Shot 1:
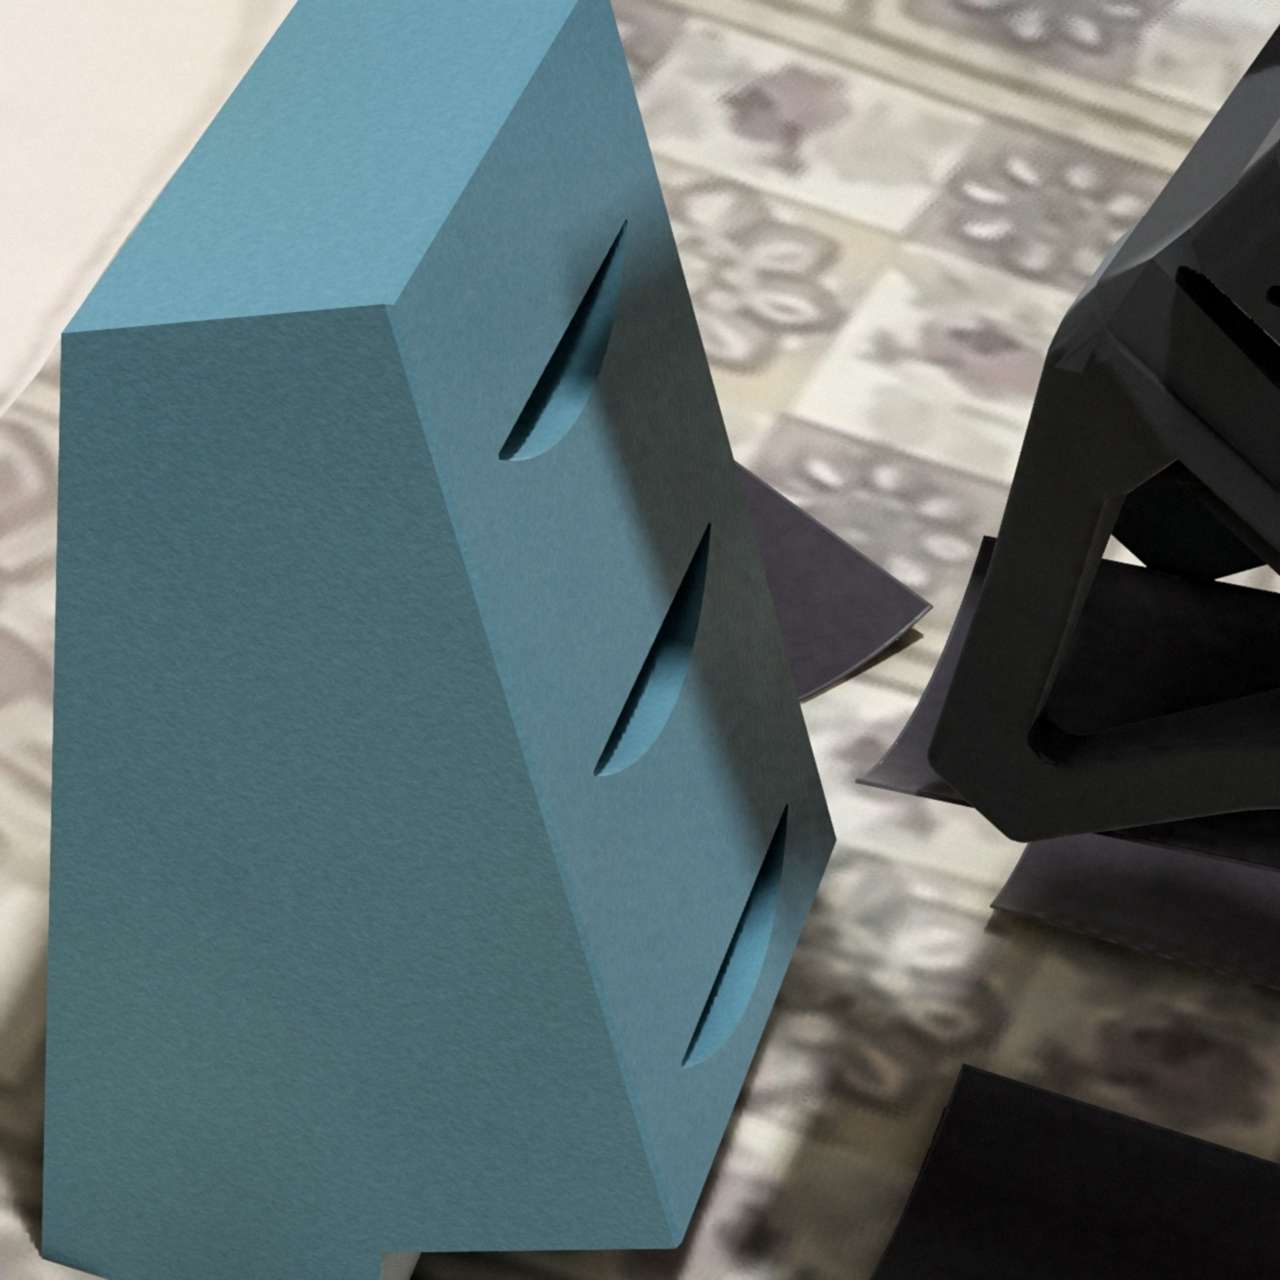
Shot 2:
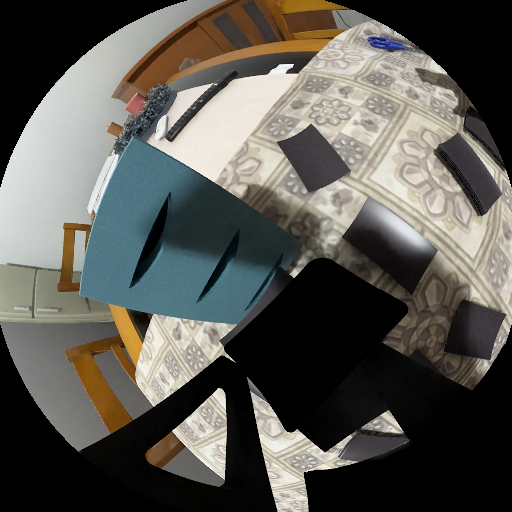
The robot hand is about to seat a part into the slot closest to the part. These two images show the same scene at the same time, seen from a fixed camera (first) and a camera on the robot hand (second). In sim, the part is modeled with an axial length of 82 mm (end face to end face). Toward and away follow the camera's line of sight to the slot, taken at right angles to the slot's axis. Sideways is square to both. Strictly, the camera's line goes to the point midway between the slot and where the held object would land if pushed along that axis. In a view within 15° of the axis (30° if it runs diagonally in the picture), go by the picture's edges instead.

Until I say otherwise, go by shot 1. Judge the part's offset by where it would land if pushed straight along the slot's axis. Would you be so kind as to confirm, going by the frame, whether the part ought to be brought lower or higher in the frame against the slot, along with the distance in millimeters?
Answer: Higher, 2.0 mm
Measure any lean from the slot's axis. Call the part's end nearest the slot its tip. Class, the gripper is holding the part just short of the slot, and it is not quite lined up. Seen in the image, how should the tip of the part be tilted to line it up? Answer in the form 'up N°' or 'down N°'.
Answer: down 15°
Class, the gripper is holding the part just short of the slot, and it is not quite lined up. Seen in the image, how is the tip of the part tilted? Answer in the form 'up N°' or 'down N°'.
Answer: up 15°
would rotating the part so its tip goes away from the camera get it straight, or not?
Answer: yes
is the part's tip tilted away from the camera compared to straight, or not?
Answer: no
